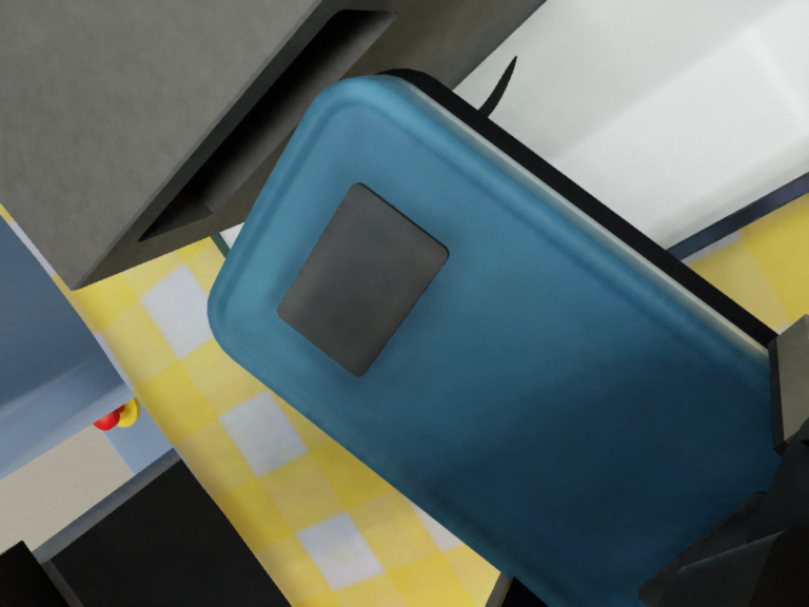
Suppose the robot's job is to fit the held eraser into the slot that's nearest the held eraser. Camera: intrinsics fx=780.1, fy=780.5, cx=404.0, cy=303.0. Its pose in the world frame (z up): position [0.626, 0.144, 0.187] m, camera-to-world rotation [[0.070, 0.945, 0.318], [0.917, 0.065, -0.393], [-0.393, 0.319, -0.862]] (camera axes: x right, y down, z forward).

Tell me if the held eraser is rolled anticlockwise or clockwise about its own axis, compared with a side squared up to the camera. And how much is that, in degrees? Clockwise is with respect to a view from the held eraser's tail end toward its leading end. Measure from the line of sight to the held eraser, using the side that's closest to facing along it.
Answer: Anticlockwise, 28°
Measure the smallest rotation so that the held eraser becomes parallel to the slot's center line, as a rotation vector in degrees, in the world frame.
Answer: [2, -3, -14]
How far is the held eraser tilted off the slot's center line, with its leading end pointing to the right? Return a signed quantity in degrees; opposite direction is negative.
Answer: -14
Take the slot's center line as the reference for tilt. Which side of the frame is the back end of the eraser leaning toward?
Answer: Right
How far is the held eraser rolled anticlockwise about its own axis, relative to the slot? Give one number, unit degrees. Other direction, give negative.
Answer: -1
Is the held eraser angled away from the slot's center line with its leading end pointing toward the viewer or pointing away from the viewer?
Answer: Away
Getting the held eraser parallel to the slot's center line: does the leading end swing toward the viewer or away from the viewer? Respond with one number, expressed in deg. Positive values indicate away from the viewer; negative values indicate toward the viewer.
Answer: -4
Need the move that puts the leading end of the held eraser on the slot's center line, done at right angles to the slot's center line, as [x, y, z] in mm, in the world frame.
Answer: [-1.7, 2.2, -1.5]
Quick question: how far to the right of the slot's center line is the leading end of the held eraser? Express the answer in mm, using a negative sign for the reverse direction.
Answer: -3
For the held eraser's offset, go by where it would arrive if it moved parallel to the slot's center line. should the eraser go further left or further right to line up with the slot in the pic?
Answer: further right
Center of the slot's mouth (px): (264, 131)
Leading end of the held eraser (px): (285, 186)
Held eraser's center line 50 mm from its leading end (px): (520, 368)
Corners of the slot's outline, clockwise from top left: (337, 9), (403, 10), (214, 214), (134, 244)
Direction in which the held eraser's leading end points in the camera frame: [-0.79, -0.61, 0.07]
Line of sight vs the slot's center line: 74°
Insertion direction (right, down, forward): [-0.62, -0.78, -0.01]
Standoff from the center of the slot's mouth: 10 mm
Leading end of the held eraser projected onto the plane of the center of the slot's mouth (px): (250, 142)
